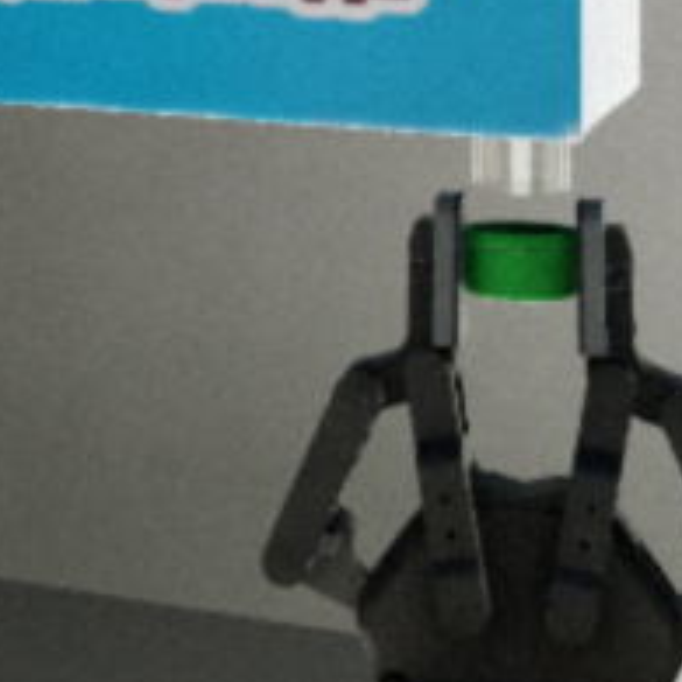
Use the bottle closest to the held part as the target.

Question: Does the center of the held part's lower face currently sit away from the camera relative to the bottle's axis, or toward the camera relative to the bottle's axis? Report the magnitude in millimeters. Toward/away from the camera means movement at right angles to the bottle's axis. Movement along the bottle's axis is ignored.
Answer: Hard to tell from this view: somewhere between 3.0 mm toward and 18.0 mm away. I'd look again from closer, or from another side.
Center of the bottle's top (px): (520, 186)
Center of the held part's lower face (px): (520, 228)
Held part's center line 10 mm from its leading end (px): (521, 267)
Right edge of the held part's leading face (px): (580, 229)
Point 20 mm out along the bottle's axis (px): (520, 263)
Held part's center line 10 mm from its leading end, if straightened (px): (520, 266)
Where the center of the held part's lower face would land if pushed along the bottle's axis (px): (521, 185)
